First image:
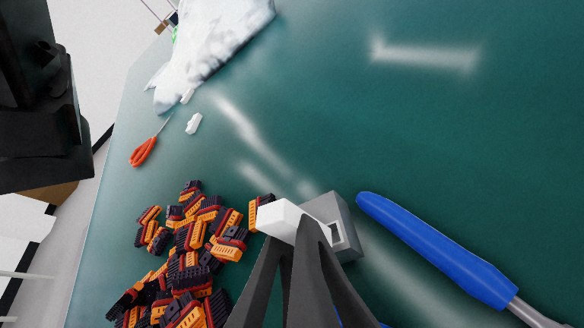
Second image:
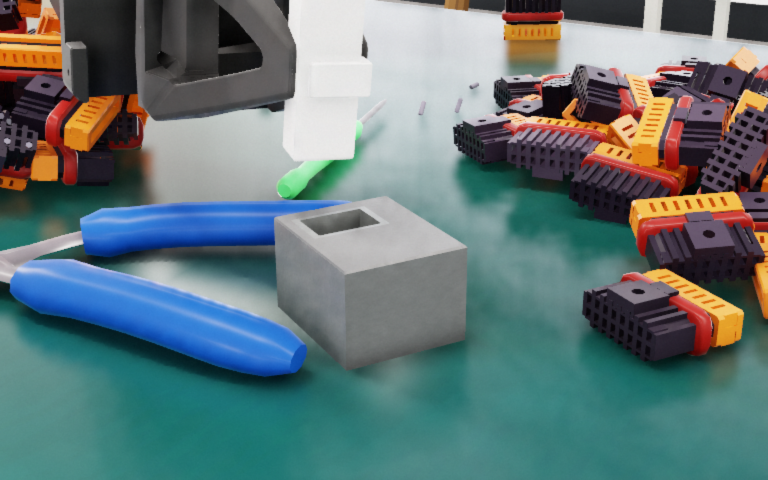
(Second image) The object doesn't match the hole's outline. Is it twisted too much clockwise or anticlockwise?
clockwise
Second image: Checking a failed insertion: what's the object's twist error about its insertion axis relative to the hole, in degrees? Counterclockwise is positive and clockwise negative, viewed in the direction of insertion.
-9°
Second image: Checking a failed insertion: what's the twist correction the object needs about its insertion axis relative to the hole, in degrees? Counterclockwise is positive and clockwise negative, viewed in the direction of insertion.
9°
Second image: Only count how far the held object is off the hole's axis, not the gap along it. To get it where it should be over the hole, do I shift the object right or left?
right
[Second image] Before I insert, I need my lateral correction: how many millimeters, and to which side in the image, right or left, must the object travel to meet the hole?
6 mm, right
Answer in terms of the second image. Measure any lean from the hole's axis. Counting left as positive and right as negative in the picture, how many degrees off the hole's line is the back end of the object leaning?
-5°
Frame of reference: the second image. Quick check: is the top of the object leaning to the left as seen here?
No.
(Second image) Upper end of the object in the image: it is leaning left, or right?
right
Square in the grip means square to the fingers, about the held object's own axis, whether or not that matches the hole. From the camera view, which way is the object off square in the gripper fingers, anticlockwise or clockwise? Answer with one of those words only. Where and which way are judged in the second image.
clockwise
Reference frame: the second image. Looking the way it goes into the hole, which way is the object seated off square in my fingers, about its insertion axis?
Clockwise
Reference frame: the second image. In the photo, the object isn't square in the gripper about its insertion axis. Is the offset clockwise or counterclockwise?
Clockwise
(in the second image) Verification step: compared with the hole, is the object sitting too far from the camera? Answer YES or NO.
YES
